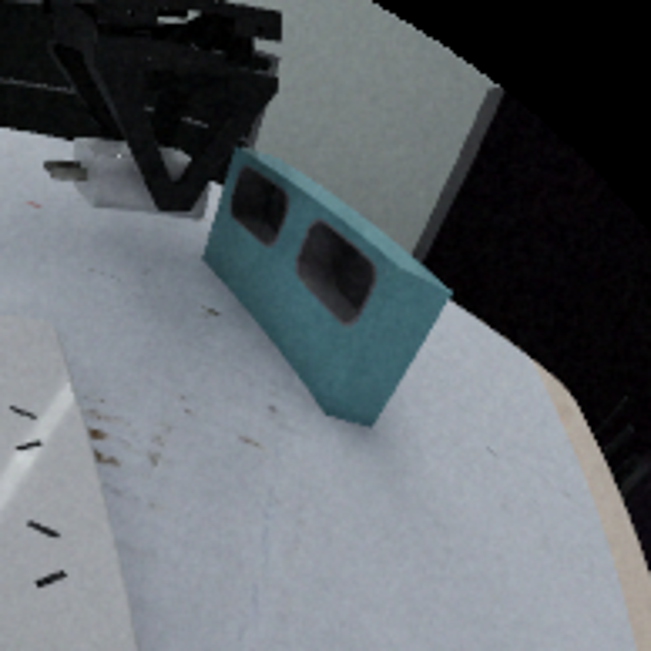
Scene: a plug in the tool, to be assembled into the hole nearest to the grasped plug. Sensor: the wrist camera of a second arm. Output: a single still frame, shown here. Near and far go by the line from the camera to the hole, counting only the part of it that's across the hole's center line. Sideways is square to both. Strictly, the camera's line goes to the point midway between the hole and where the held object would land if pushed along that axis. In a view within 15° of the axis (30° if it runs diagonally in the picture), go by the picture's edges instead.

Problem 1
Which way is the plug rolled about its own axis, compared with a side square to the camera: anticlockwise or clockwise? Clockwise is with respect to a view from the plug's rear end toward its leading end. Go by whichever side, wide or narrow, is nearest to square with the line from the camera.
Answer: clockwise

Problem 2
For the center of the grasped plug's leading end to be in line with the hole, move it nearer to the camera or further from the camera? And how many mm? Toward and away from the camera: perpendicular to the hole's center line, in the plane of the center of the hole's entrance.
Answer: Can't tell exactly from this view: somewhere between 16.0 mm nearer and 2.0 mm nearer. A closer look or another angle would help.

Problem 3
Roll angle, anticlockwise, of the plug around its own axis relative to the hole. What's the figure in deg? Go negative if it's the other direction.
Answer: +1

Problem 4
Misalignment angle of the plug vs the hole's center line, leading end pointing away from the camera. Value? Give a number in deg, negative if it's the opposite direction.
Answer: -3

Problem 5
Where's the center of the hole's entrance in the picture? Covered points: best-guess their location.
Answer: (257, 204)

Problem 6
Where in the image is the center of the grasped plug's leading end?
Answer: (191, 184)

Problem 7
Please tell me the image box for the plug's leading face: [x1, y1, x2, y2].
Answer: [171, 147, 214, 226]

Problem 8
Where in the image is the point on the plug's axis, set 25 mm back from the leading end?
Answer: (137, 176)

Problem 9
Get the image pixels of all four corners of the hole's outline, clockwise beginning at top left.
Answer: (243, 163), (290, 196), (271, 250), (228, 212)

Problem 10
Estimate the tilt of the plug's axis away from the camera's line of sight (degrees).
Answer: 69°

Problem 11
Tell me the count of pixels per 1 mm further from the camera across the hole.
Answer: 1.1

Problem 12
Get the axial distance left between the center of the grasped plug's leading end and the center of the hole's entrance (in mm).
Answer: 30.8 mm

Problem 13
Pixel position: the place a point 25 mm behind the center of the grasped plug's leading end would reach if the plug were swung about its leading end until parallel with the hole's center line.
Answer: (138, 173)

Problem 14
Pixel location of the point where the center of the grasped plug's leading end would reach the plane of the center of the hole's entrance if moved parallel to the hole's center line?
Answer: (252, 200)
